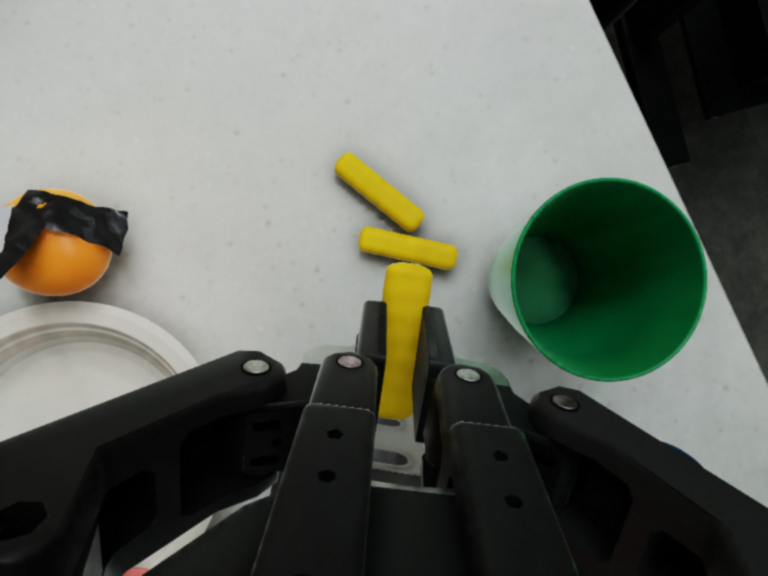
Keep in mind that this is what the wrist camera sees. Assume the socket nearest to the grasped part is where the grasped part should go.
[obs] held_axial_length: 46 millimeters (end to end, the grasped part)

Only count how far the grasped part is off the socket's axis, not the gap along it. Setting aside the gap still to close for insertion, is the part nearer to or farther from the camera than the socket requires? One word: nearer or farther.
nearer
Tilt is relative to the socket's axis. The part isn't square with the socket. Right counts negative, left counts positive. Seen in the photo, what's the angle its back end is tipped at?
2°
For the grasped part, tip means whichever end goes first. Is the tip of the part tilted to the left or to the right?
The tip is tilted to the right.
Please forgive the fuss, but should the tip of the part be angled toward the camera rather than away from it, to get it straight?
Yes
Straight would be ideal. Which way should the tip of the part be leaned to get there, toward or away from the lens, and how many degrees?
Toward the lens, 4°
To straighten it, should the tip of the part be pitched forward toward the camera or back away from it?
The tip should be pitched forward toward the camera.
